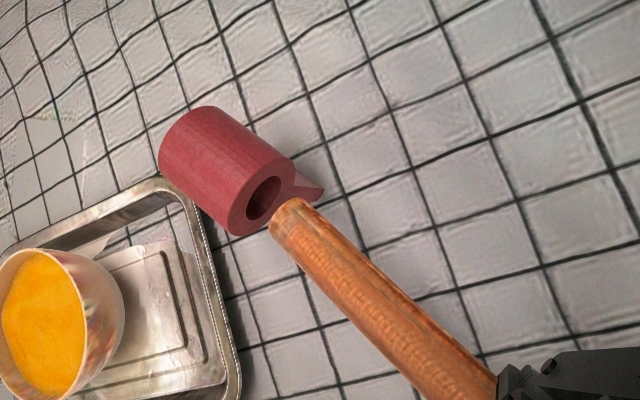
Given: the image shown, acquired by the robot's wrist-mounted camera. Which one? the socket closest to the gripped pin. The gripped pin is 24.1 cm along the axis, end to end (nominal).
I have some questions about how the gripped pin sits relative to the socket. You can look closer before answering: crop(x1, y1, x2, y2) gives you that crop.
crop(180, 110, 410, 340)
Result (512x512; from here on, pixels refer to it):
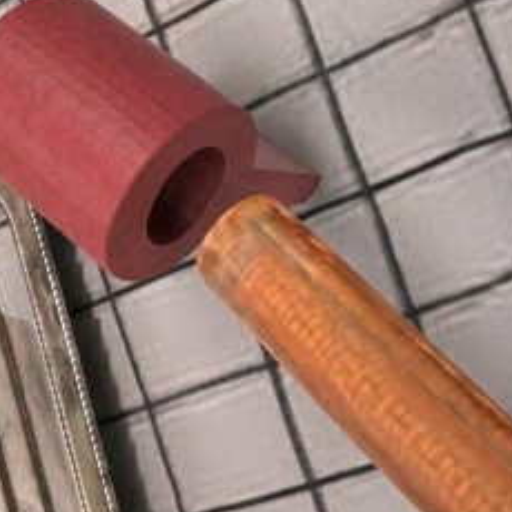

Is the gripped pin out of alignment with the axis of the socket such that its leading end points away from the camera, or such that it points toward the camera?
Away

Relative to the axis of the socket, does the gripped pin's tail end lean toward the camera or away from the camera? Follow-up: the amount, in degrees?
Toward, 5°

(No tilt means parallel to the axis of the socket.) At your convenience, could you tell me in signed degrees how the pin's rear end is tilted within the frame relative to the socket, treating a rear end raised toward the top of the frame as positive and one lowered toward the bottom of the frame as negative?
-5°

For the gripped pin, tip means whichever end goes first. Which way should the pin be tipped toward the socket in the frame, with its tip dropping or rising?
dropping

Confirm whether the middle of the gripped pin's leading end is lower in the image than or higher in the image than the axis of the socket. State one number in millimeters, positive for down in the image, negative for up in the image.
0.1

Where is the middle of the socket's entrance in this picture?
[186, 197]

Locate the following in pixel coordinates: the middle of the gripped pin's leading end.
[234, 235]

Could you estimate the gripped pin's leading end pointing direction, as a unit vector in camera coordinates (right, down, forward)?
[-0.67, -0.60, 0.44]

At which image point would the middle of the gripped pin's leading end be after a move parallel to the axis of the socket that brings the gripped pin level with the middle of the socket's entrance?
[186, 197]

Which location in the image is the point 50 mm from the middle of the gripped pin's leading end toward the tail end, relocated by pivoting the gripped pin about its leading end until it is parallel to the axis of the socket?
[408, 372]

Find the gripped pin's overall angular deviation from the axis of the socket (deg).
8°

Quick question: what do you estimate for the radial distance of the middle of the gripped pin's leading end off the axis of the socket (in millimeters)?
0.1 mm
